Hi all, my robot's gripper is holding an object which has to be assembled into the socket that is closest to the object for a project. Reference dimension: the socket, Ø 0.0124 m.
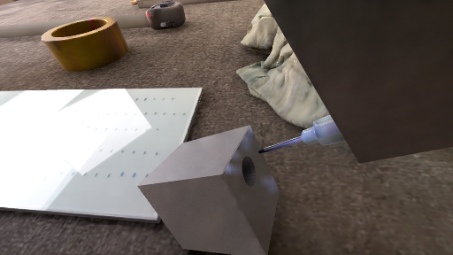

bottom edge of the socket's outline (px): (252, 186)
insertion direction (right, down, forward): [-0.83, 0.23, 0.50]
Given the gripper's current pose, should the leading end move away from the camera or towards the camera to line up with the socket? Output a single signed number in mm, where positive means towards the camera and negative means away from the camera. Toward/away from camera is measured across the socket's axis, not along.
0
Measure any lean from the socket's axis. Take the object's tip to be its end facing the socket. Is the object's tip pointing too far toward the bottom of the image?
Yes
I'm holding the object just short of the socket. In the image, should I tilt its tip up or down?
Up
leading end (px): (258, 152)
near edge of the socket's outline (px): (242, 172)
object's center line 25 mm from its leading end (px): (321, 132)
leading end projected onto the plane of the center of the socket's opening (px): (246, 154)
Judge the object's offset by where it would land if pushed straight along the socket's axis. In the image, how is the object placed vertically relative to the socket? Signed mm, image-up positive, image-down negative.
+7 mm
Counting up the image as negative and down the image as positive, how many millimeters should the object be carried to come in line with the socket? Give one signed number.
+7 mm
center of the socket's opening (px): (249, 171)
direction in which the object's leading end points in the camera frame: [-0.73, 0.34, 0.59]
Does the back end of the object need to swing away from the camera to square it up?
Yes
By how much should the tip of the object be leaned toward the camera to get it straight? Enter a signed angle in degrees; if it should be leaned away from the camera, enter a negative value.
8°
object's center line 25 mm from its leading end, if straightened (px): (325, 140)
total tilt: 10°
